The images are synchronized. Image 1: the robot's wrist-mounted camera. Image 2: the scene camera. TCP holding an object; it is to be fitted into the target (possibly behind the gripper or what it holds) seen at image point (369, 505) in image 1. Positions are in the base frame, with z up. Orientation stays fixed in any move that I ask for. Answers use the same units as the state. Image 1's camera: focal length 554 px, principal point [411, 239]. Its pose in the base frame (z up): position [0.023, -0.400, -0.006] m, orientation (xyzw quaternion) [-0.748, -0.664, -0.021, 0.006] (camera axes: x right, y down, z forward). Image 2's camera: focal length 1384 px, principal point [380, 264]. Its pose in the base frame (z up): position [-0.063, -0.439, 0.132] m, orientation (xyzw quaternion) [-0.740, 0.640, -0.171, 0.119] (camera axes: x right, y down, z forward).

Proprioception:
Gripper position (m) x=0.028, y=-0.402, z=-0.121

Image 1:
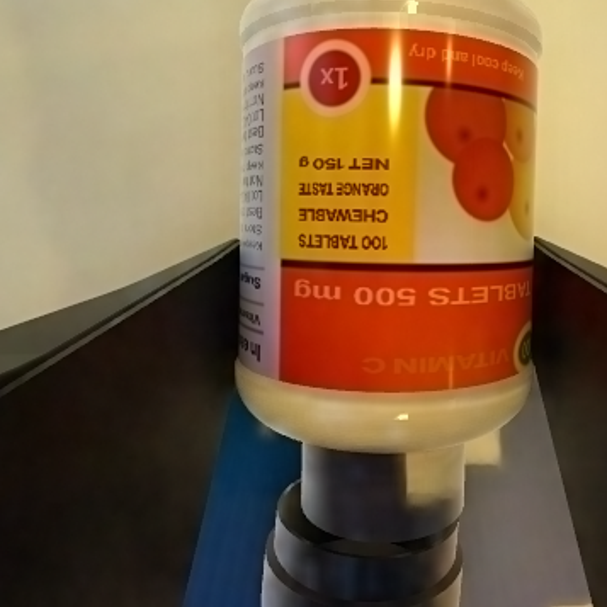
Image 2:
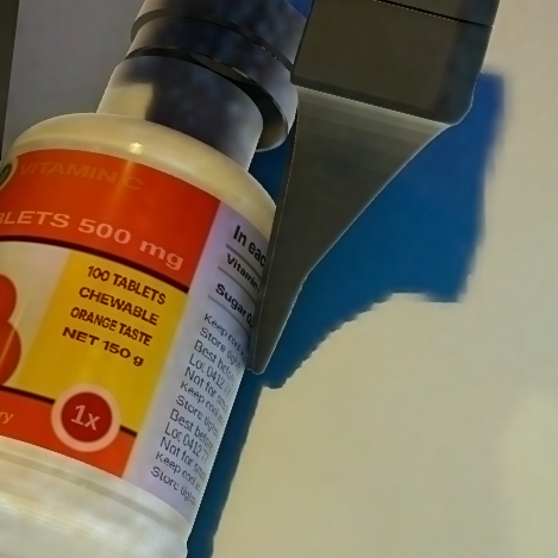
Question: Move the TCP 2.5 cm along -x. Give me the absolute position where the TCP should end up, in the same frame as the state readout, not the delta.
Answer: x=0.003, y=-0.402, z=-0.121
